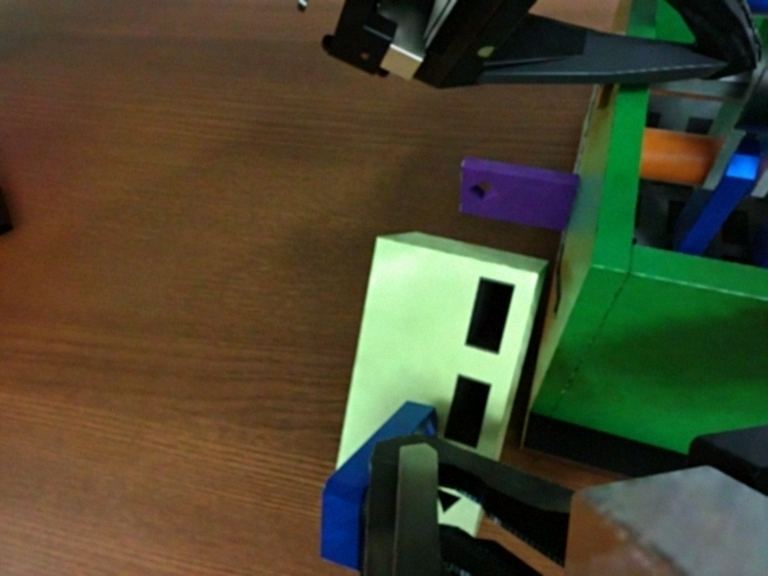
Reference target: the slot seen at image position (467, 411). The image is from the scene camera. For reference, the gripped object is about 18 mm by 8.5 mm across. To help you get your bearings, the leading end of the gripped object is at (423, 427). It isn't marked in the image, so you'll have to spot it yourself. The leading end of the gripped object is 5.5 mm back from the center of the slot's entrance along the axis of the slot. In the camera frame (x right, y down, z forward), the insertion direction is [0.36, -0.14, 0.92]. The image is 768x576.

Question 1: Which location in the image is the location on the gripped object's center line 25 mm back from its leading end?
(390, 468)
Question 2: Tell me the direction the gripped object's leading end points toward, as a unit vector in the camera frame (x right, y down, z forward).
[0.38, -0.14, 0.91]
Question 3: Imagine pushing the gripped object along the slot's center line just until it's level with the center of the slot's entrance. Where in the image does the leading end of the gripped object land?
(429, 420)
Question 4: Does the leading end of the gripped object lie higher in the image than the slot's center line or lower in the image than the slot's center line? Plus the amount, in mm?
Lower, 4.4 mm
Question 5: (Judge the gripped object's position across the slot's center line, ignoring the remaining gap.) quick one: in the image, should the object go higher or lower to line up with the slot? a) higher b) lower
a
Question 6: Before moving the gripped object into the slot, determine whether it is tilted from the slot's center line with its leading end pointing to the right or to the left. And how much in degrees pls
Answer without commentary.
Right, 1°
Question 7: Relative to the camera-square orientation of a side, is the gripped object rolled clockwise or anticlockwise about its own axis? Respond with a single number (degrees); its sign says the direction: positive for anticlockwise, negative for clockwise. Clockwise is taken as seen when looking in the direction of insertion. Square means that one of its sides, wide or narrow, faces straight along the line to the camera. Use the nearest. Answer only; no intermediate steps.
32
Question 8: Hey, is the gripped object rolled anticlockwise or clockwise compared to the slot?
Anticlockwise
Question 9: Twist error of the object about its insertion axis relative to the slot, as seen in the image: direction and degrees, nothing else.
counterclockwise 8°
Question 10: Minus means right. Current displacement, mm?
11.2 mm
